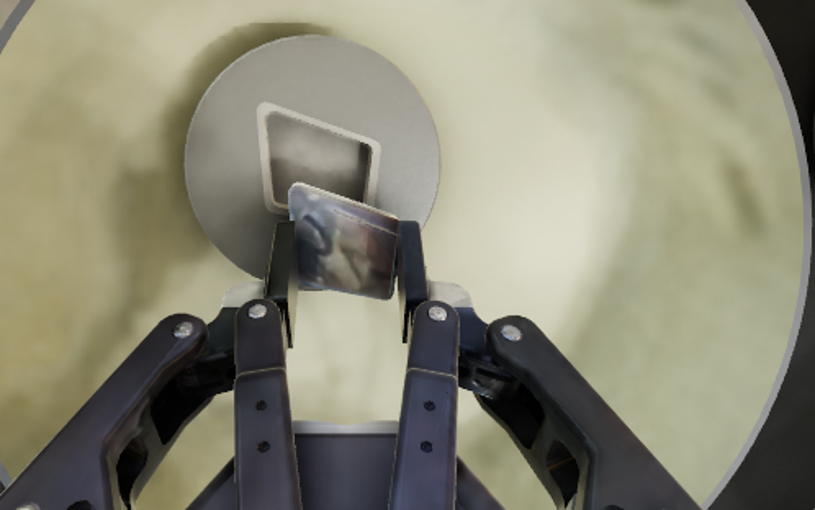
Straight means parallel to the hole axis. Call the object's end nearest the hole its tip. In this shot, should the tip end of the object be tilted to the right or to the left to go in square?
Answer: It should be tilted to the left.
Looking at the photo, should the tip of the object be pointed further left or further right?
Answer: It should be pointed further left.
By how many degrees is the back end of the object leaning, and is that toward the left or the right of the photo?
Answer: 3.4°, toward the left.
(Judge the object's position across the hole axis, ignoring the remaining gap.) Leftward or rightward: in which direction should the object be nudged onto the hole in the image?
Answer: Leftward
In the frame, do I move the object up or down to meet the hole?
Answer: up
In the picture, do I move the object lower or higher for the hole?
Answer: Move it higher in the picture.
